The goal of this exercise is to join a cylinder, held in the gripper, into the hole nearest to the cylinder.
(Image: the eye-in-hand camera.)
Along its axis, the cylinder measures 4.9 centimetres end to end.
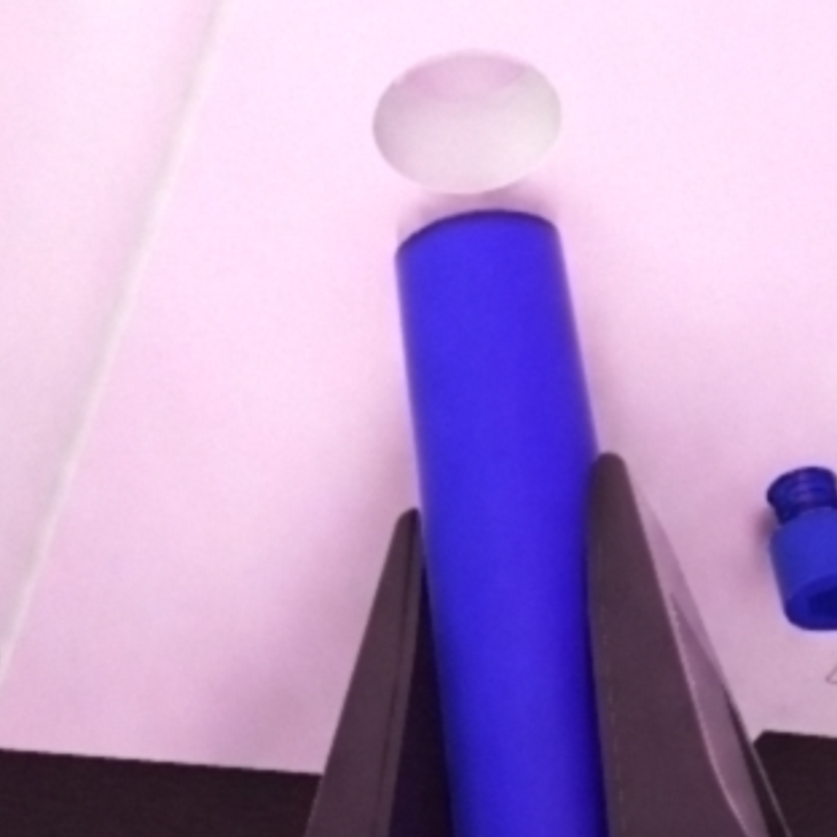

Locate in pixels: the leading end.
[477, 247]

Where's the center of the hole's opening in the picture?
[468, 125]

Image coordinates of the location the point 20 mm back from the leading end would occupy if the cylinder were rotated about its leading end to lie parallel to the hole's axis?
[497, 430]

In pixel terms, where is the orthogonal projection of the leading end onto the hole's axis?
[473, 173]

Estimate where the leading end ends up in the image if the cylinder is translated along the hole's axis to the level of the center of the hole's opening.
[471, 198]

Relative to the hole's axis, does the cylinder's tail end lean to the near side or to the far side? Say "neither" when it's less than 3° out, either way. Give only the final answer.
Far side

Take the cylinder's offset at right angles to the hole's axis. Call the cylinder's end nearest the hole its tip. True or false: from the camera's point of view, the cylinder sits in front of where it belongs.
False

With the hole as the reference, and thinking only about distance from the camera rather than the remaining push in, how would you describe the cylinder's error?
Further from the camera than the target

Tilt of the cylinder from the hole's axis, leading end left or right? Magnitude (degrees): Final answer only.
2° left

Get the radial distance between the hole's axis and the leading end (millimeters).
9
